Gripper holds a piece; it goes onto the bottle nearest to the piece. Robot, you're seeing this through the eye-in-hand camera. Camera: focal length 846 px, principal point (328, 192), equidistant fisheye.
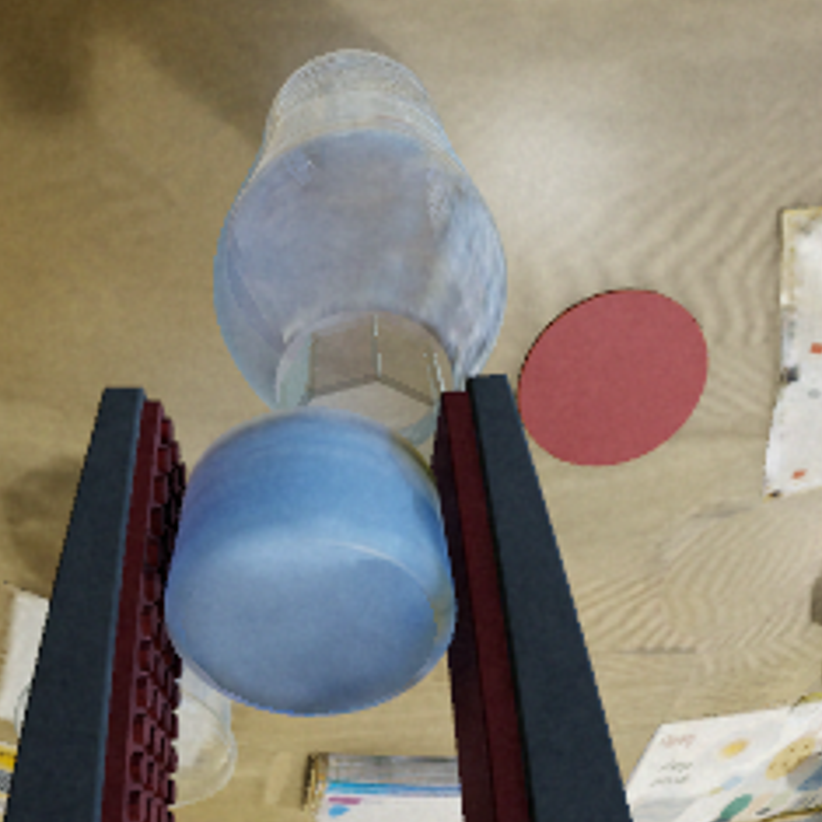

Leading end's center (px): (312, 509)
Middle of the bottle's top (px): (366, 454)
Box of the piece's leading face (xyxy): [186, 402, 439, 598]
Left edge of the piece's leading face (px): (185, 507)
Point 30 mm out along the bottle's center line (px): (373, 602)
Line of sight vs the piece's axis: 38 degrees
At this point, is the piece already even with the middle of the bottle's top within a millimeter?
No
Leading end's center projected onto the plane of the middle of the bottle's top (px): (314, 446)
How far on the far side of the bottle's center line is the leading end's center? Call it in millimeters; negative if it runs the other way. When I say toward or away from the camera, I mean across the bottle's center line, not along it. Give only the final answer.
-1.3
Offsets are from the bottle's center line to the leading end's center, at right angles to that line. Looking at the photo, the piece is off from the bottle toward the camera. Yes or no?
Yes
